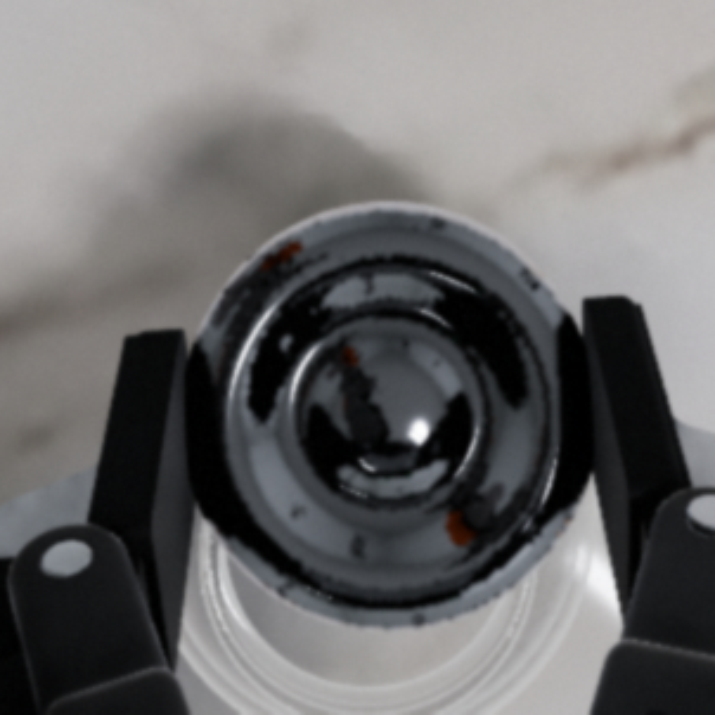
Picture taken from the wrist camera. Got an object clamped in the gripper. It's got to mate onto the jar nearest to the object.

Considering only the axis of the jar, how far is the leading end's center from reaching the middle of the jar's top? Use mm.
Hard to tell from nearly end-on: probably 14 to 40 mm. A side view would settle it.
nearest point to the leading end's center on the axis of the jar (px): (368, 595)
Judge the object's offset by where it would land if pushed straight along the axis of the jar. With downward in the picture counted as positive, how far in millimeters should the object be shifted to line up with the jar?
+23.7 mm
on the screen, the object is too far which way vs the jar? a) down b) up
b
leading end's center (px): (389, 406)
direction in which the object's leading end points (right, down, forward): [0.00, 0.13, 0.99]
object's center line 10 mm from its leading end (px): (388, 413)
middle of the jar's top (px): (368, 559)
